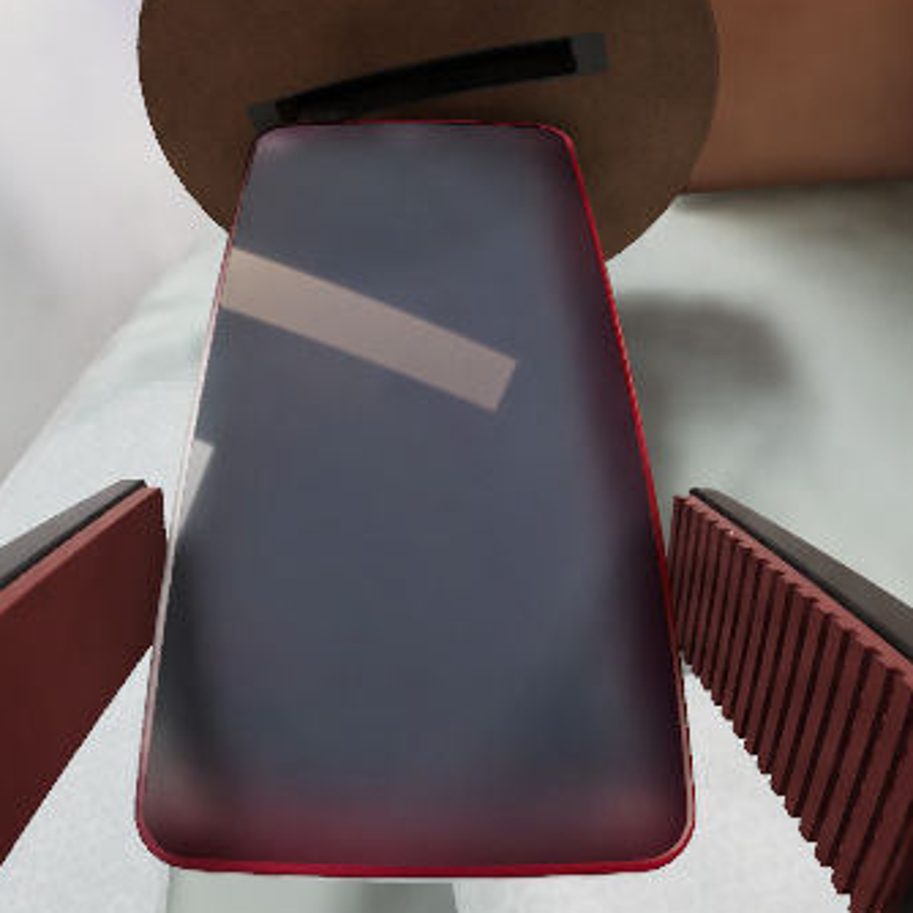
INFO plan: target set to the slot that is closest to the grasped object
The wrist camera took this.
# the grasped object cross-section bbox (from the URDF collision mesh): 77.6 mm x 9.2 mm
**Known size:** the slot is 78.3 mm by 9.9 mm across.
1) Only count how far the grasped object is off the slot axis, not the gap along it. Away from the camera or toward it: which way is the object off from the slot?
away
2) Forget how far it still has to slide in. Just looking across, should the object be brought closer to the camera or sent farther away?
closer
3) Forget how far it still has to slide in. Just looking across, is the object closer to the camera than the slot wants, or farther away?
farther away
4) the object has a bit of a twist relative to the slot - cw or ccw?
cw
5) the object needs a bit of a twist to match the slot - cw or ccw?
ccw
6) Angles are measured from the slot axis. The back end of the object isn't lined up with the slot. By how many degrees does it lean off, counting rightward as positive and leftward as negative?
+6°
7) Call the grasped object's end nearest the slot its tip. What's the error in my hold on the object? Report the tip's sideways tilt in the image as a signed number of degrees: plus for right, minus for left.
-6°
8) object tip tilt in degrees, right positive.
-6
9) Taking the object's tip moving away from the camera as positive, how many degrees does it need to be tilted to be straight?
7°
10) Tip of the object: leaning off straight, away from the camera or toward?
Toward
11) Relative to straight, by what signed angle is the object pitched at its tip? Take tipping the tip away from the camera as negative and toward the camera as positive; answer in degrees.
+7°
